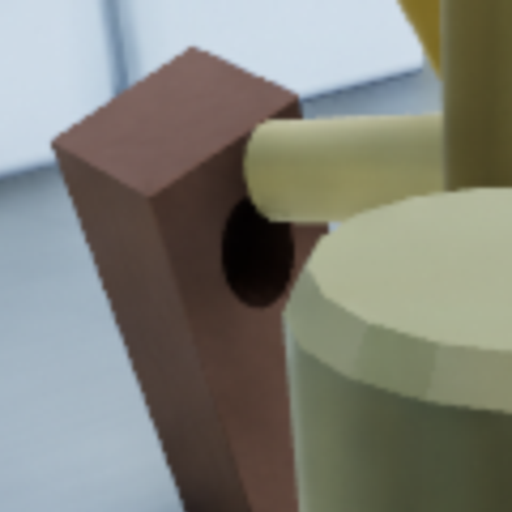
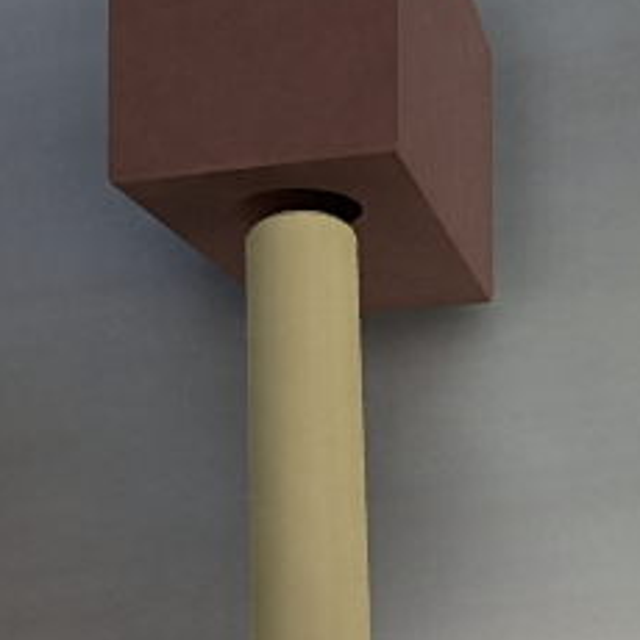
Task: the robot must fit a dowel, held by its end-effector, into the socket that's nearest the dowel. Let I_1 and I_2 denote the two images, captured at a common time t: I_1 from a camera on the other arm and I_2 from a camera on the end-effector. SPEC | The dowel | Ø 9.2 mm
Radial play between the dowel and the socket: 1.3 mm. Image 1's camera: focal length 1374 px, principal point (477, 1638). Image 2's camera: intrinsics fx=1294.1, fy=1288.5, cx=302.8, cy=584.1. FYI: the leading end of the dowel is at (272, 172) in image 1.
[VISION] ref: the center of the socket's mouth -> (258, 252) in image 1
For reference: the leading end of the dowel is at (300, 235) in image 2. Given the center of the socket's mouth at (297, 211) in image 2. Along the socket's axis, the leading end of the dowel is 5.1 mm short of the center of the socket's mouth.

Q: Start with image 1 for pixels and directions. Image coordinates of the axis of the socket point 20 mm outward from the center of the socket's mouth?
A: (333, 295)

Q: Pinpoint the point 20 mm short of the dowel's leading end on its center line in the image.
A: (352, 171)

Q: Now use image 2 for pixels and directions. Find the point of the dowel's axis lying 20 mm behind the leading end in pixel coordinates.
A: (306, 464)

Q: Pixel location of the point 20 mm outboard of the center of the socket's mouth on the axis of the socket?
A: (298, 431)

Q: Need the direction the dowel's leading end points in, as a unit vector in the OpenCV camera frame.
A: [-0.02, -0.97, 0.23]

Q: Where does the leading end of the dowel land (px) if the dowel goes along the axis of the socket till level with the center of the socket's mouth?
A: (300, 175)

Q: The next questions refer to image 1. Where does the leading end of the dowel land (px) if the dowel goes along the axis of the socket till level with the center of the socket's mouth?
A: (253, 162)

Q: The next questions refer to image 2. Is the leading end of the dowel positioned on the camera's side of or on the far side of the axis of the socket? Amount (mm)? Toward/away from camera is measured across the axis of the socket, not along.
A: 8.8 mm to the camera's side

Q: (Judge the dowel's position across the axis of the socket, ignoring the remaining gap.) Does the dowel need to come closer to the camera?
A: No.

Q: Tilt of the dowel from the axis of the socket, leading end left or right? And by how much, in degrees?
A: 1° left

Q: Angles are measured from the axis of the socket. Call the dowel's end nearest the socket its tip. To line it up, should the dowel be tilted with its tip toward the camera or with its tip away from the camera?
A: Tilt it 10° with its tip toward the camera.

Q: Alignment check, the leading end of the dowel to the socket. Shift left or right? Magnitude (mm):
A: 0.3 mm left

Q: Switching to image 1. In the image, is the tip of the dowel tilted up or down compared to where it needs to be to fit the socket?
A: down
